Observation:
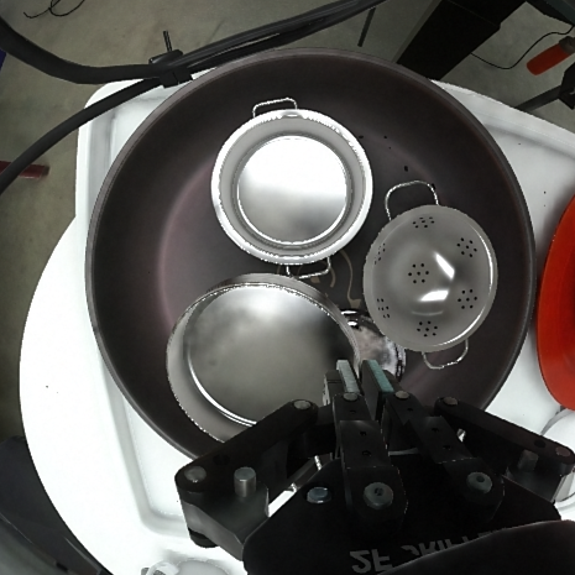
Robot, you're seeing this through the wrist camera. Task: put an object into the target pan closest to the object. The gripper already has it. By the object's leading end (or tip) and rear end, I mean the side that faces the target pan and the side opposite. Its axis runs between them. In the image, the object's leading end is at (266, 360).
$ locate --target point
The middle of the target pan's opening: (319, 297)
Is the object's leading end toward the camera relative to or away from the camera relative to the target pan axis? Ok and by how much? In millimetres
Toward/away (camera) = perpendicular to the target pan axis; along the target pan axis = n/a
29 mm away
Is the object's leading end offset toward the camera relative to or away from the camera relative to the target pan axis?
Away
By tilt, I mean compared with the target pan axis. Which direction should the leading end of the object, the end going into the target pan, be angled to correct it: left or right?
left
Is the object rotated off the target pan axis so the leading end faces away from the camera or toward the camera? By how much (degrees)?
5.3 degrees toward
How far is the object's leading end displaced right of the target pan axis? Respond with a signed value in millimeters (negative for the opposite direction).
-29
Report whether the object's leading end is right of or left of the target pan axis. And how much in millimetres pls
29 mm left
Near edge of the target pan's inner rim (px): (324, 54)
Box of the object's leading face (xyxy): [183, 275, 354, 428]
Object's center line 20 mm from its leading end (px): (260, 380)
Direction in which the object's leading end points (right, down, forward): [0.07, -0.40, 0.91]
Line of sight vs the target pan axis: 13.3 degrees
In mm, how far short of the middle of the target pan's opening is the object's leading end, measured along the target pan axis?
Can't tell exactly when looking along the axis: probably 18 to 39 mm. A look from the side would settle it.
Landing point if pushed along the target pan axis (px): (269, 342)
